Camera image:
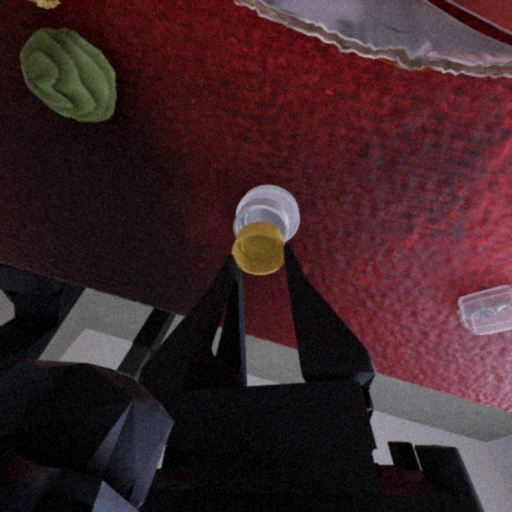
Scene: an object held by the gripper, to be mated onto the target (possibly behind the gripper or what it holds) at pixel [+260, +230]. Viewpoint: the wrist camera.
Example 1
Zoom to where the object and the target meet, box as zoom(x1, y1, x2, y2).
zoom(220, 180, 320, 280)
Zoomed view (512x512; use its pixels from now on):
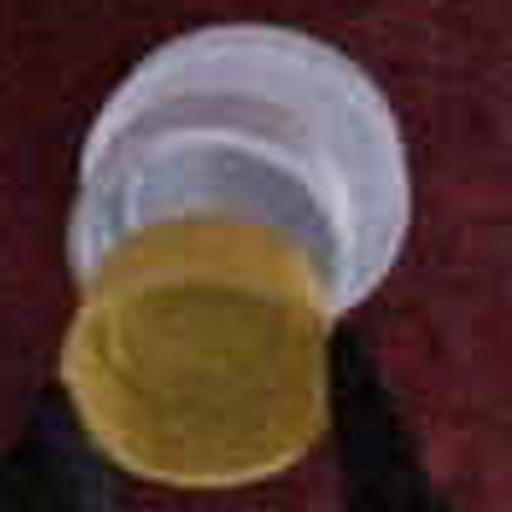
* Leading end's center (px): x=204, y=316
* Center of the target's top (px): x=207, y=260
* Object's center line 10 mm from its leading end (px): x=201, y=368
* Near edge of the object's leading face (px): x=230, y=212
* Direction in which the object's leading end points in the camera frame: [0.05, -0.64, 0.77]
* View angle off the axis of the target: 33 degrees
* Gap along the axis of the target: 4.8 mm
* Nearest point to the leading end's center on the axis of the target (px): x=201, y=282
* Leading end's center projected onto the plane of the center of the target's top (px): x=209, y=294
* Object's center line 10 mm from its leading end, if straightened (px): x=192, y=366
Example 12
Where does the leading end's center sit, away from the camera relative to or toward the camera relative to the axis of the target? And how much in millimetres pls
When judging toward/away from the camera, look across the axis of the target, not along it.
Away, 4.8 mm
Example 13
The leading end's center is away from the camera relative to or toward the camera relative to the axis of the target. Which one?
Away
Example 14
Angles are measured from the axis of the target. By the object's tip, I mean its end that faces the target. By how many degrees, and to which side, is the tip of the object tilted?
6° to the left
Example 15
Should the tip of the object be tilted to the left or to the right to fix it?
The tip should be tilted to the right.
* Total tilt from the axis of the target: 6 degrees
